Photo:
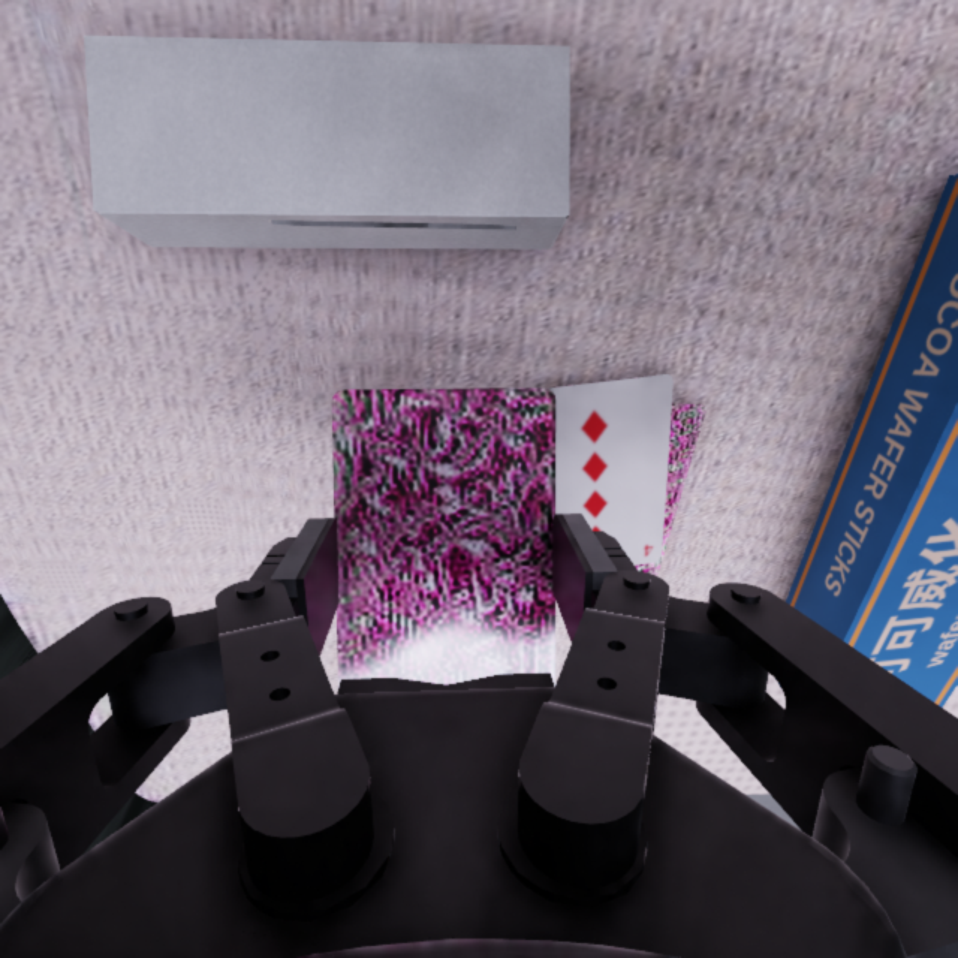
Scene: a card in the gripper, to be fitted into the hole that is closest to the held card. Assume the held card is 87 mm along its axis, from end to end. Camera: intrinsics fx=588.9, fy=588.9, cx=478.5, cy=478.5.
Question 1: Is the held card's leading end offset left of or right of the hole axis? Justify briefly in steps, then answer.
Leading end at (445, 388), hole at (395, 225)
Gap along the axis ≈ 39.3 mm
Pushed straight in, it lands at (442, 229)
Its miss has a component of 47.4 px right
Scale that way ≈ 4.08 px/mm
Offset = 47.4 / 4.08 = 11.6 mm
=> right
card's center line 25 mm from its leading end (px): (446, 486)
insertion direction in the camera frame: [-0.01, -1.00, -0.07]
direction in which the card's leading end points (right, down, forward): [-0.01, -1.00, -0.07]
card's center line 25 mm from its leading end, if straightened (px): (446, 486)
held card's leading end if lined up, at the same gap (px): (398, 387)
